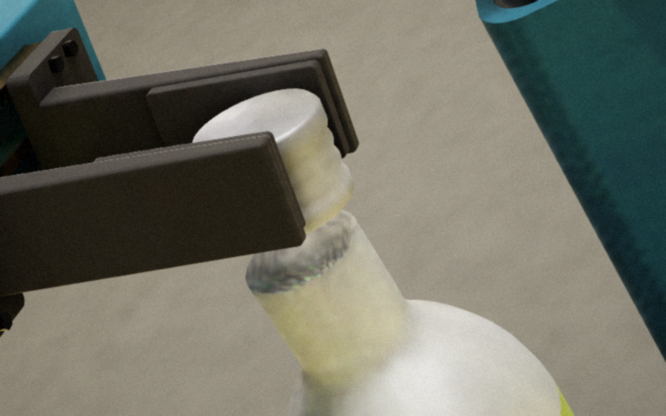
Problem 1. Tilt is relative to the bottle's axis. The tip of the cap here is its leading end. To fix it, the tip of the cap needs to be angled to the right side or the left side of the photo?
It needs to be angled to the right side.
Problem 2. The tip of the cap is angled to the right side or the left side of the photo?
It is angled to the left side.
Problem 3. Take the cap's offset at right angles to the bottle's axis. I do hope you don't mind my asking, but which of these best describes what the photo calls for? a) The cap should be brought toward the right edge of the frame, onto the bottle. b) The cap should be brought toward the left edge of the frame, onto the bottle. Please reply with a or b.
b
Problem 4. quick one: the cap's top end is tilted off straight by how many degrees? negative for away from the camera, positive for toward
-5°
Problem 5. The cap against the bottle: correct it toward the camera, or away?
away
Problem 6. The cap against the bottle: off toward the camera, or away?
toward the camera
